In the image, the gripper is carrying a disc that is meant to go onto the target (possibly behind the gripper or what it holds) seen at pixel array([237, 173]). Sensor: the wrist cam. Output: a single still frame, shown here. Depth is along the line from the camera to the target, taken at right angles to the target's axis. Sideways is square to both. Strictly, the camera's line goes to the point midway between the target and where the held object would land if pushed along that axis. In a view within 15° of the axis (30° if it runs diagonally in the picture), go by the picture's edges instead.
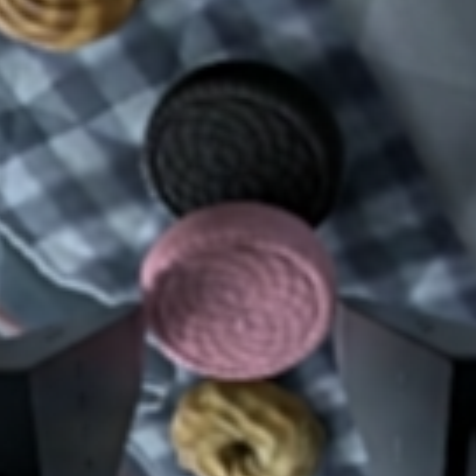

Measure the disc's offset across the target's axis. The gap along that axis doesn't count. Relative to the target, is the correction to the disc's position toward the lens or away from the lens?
Toward the lens

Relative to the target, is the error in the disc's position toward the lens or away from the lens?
Away from the lens

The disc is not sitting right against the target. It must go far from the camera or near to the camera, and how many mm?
Near to the camera, by 19.1 mm.

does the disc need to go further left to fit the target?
yes

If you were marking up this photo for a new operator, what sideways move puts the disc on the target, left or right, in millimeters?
Left, 8.5 mm

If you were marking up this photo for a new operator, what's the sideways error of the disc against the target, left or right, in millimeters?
Right, 8.5 mm

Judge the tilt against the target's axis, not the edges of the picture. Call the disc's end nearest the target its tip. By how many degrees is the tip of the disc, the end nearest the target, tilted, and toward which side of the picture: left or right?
13.7° to the left

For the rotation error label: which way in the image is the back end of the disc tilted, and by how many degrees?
Right, 13.7°
